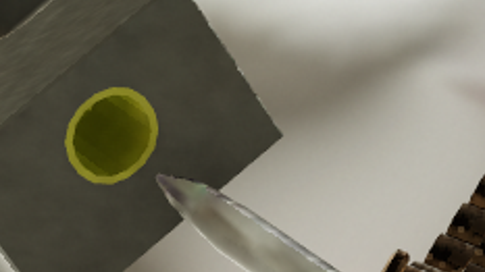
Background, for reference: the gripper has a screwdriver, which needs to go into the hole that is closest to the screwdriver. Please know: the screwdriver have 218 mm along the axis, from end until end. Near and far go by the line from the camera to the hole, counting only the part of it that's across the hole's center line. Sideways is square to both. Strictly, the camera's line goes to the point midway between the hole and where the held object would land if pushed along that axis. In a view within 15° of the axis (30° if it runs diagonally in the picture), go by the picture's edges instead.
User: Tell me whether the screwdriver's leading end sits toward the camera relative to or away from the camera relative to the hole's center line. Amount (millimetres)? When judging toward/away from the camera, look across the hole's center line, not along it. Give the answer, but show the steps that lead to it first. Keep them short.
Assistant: Leading end at [158, 177], hole at [112, 135]
Gap along the axis ≈ 15.8 mm
Pushed straight in, it lands at [94, 132]
Its miss has a component of 16.5 px toward the camera
Scale that way ≈ 7.57 px/mm
Offset = 16.5 / 7.57 = 2.2 mm
=> 2.2 mm toward
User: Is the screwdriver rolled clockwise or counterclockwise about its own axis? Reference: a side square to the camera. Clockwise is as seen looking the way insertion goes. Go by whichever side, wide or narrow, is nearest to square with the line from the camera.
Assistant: Clockwise
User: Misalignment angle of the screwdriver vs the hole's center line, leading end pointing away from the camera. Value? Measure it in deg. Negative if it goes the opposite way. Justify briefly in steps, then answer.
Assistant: If it were straight, the screwdriver would be seen about 33° from end-on
It's seen about 39° from end-on
Its rear end leans 39 - 33 = 6° away from the camera, so its leading end points toward the camera
=> -6
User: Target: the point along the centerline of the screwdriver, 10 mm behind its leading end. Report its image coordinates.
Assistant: [206, 211]
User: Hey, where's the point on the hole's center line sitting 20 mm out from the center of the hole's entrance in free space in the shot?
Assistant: [193, 193]
